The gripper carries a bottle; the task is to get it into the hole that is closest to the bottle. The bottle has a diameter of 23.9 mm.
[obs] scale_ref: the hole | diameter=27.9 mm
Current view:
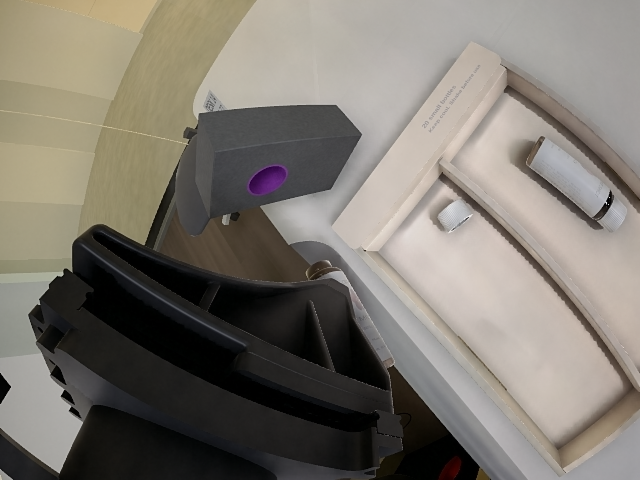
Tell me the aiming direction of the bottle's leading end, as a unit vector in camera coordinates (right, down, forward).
[-0.43, -0.74, 0.51]
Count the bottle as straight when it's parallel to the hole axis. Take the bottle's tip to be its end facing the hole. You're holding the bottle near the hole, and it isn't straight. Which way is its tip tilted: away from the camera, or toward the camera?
away
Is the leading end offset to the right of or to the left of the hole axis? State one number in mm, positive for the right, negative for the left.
+0.1
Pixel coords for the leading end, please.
(317, 268)
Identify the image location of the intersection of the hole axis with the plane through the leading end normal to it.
(317, 268)
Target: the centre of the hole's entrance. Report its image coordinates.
(267, 180)
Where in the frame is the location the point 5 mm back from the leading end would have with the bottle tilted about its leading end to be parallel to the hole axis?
(321, 275)
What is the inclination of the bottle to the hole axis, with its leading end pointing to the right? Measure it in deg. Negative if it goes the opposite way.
+1
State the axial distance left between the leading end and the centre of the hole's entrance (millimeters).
71.5 mm
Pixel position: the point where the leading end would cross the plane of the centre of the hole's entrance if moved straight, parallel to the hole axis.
(267, 180)
